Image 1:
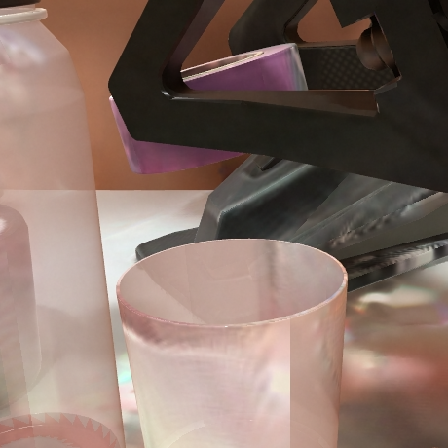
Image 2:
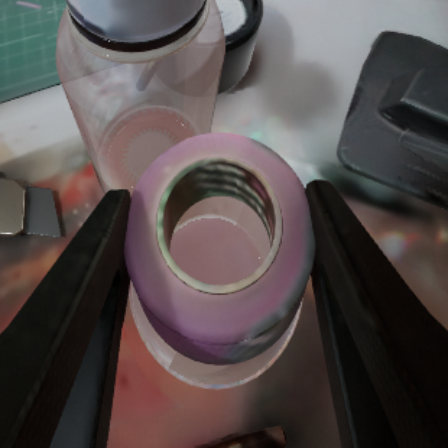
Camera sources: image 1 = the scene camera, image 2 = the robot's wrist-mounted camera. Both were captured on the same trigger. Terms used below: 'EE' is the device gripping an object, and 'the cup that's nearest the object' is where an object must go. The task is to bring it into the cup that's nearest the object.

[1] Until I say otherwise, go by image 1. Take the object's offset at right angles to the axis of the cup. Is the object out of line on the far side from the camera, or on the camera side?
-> On the camera side, 1.1 mm.

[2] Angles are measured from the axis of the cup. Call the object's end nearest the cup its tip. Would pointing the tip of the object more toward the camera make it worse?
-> Yes

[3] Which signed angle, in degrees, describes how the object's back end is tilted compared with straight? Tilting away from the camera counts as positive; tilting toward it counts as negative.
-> +4°

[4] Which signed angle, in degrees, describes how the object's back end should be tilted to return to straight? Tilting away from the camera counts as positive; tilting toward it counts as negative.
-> -4°

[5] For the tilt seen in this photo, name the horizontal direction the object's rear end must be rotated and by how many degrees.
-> Right, 12°
